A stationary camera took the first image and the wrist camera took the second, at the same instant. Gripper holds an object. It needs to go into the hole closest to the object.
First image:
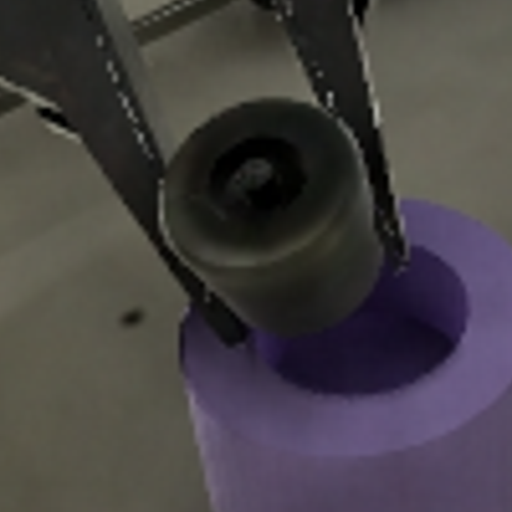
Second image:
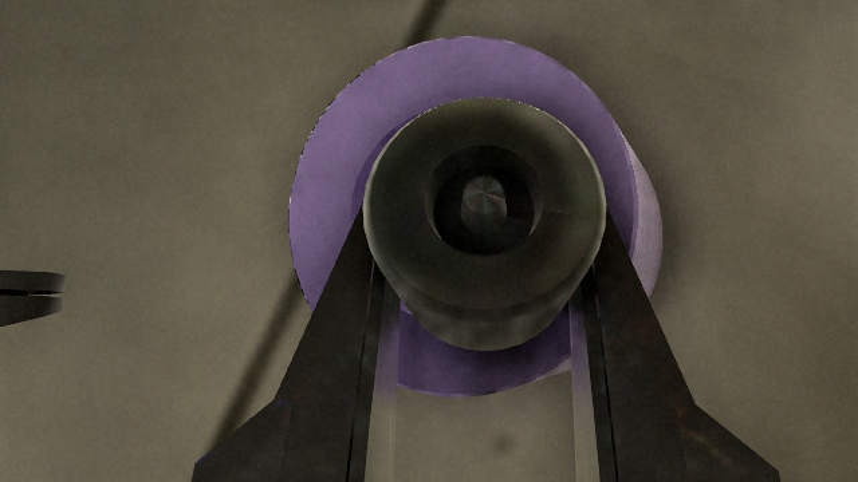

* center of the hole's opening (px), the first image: [361, 312]
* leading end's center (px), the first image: [306, 265]
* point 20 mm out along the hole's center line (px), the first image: [347, 169]
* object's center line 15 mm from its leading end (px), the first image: [267, 198]
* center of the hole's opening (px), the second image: [452, 213]
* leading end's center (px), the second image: [484, 268]
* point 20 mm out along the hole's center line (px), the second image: [387, 190]
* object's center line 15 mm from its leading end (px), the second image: [483, 215]
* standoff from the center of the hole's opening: 3 mm
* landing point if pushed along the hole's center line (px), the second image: [491, 269]
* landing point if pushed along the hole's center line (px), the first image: [309, 286]

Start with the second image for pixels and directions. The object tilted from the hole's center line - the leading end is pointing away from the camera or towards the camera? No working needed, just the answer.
away

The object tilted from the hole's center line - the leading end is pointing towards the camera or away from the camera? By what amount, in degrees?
9° away

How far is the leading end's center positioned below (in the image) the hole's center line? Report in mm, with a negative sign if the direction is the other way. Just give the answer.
5

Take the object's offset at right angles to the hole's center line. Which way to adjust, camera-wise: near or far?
Far.

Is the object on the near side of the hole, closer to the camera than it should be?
Yes

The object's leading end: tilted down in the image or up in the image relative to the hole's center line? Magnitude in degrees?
18° down

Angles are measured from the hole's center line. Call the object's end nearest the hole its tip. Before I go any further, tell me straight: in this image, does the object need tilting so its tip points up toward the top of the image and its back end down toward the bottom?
Yes
